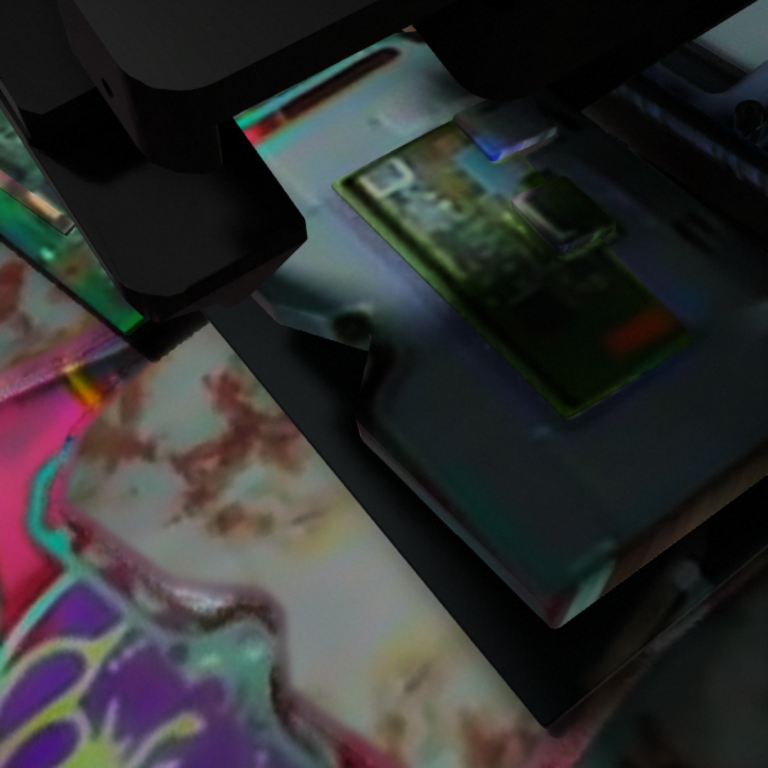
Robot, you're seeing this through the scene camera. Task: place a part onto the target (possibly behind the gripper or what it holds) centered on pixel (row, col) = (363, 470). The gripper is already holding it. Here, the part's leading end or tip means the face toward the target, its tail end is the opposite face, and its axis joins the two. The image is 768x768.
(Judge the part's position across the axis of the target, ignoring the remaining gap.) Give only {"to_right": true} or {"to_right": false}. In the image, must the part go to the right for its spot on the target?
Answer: {"to_right": false}
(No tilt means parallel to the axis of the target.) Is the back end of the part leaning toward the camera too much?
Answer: No
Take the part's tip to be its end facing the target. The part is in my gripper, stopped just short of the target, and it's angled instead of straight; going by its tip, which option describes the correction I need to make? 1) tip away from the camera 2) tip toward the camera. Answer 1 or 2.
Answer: 1
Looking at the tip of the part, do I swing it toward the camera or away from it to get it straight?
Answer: Away
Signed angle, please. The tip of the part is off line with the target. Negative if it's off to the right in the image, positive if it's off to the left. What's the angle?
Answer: 4°
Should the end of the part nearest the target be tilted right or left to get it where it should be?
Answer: right
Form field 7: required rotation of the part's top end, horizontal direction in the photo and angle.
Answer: Left, 4°
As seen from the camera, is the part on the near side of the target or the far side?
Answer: near
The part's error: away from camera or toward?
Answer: Toward the camera.
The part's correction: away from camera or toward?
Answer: Away from the camera.
